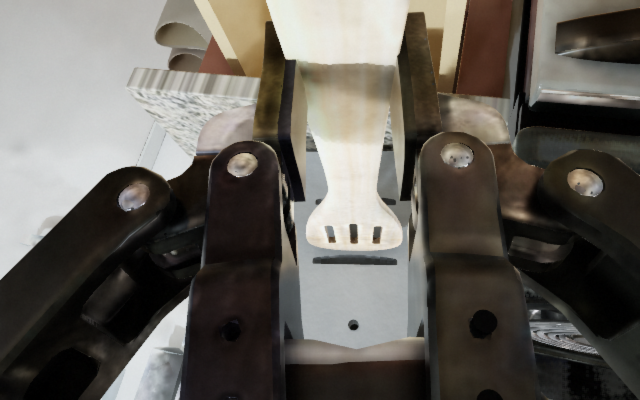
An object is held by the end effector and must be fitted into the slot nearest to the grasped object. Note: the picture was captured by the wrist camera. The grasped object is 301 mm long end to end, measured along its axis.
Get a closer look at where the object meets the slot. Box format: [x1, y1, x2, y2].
[220, 0, 530, 310]
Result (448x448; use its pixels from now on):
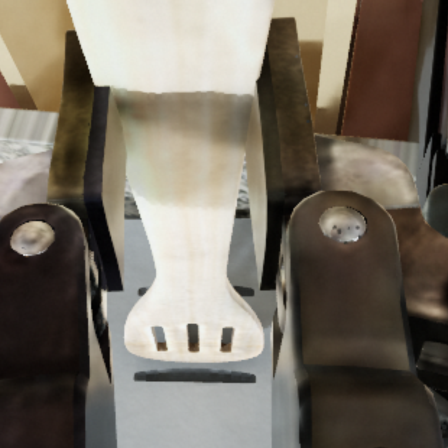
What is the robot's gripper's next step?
Swing the object's back end 5° toward the top of the picture, pivoting on its leading end. Move the object 7.5 mm toward the bottom of the picture. Then guide it straight in.
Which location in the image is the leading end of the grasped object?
(194, 358)
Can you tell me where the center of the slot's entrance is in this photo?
(194, 375)
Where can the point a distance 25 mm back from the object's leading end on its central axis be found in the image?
(193, 348)
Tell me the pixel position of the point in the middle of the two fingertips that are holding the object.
(179, 75)
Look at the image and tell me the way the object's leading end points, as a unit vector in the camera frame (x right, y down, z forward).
[0.08, 0.29, 0.95]
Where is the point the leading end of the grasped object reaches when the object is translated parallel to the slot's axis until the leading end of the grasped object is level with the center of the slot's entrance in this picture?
(194, 359)
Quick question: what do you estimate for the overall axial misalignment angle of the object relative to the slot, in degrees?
5
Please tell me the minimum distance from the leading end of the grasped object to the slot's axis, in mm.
7.5
